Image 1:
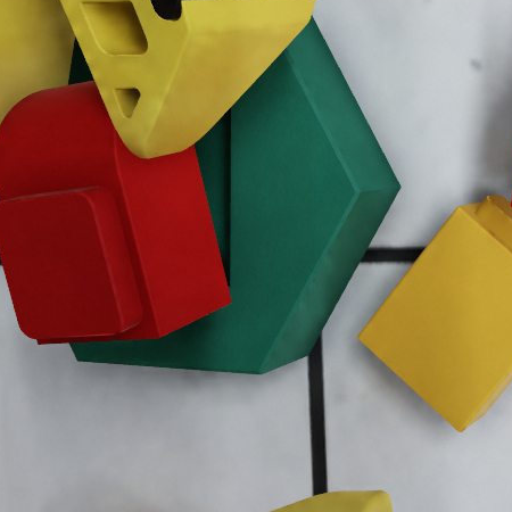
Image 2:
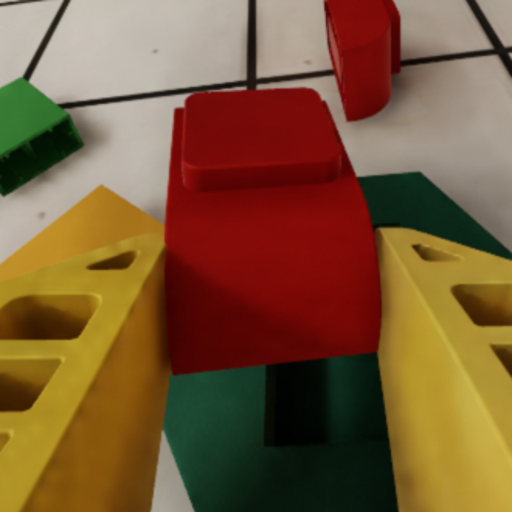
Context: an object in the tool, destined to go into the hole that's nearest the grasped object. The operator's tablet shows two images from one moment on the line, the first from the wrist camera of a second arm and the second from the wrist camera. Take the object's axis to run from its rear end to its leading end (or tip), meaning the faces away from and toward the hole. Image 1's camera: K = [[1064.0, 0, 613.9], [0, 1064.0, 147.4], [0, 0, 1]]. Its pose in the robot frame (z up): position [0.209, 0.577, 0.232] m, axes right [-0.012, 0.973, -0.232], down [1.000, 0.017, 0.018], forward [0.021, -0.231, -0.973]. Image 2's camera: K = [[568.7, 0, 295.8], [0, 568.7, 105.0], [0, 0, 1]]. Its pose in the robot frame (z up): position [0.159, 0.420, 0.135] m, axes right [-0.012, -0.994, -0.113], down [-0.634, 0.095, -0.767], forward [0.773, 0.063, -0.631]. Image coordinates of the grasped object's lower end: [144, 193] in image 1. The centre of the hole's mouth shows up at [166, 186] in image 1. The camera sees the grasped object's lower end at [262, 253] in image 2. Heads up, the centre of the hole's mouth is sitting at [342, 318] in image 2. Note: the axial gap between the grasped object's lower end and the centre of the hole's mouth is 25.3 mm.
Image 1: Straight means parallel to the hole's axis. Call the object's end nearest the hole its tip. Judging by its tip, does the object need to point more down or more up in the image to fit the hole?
down
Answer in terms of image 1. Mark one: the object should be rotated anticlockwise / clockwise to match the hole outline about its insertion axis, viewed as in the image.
clockwise
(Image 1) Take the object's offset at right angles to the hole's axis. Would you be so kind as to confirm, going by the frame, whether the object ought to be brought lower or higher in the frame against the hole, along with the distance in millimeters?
Higher, 1.1 mm
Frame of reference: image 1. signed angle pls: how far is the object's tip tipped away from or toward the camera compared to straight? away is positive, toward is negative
-9°
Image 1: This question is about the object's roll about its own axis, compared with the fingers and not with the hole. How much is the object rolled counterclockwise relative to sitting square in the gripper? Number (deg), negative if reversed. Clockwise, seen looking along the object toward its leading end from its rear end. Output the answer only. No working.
6
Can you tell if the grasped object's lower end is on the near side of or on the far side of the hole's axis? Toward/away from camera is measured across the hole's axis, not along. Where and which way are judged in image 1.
Near side
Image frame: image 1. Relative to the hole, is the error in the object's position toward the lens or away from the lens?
Toward the lens
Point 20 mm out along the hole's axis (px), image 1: [104, 191]
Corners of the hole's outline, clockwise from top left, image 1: [103, 78], [231, 78], [230, 297], [103, 290]
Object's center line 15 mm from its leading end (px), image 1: [83, 212]
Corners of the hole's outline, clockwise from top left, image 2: [269, 232], [401, 222], [443, 436], [263, 447]
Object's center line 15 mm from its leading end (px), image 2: [262, 189]
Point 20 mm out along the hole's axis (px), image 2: [336, 263]
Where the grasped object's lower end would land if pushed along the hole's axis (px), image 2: [280, 323]
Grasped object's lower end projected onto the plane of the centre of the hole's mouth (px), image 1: [218, 186]
